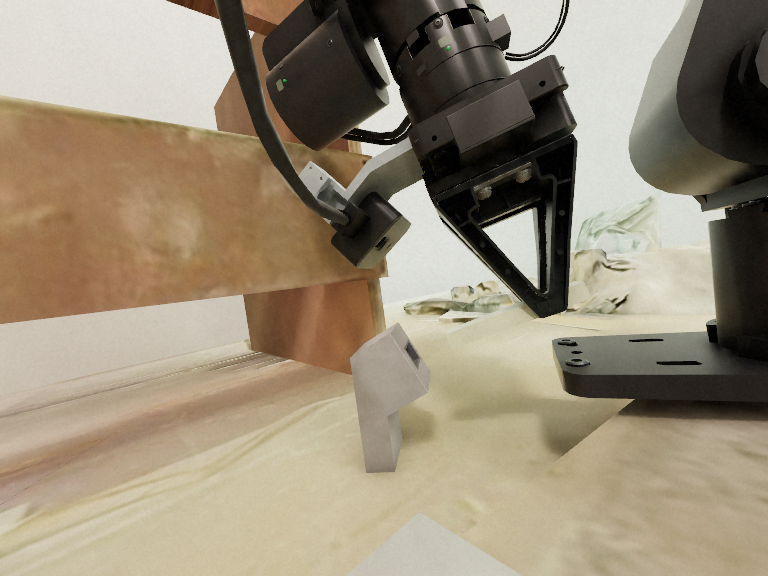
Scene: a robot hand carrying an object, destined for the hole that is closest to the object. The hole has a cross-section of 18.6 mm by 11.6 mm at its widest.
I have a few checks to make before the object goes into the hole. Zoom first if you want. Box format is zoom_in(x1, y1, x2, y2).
zoom_in(340, 220, 560, 440)
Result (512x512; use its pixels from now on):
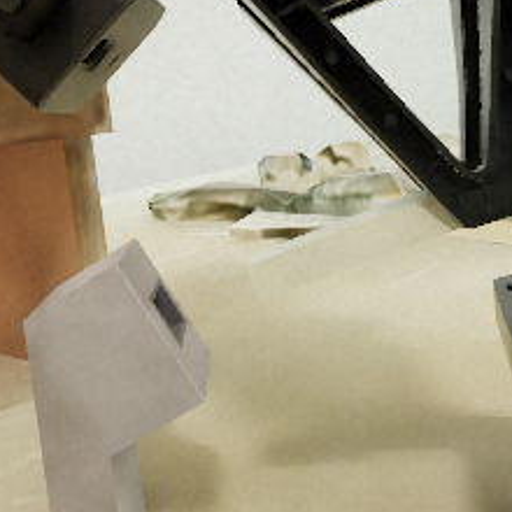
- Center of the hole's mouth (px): [169, 310]
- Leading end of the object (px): [254, 277]
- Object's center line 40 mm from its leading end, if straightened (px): [396, 192]
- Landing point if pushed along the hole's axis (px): [176, 324]
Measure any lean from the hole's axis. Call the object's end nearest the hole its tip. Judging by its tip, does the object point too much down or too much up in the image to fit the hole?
up
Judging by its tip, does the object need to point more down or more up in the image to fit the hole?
down
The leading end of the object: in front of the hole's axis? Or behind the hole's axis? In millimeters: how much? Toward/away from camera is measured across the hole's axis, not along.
Hard to tell from this view: probably between 8.0 mm in front and 4.0 mm behind. I'd look again from closer, or from another side.
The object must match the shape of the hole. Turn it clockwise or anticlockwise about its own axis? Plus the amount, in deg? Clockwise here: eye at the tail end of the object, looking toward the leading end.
Anticlockwise, 4°
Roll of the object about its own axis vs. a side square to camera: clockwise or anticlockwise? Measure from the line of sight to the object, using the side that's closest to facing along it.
Anticlockwise
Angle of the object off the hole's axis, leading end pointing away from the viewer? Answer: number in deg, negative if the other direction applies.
1
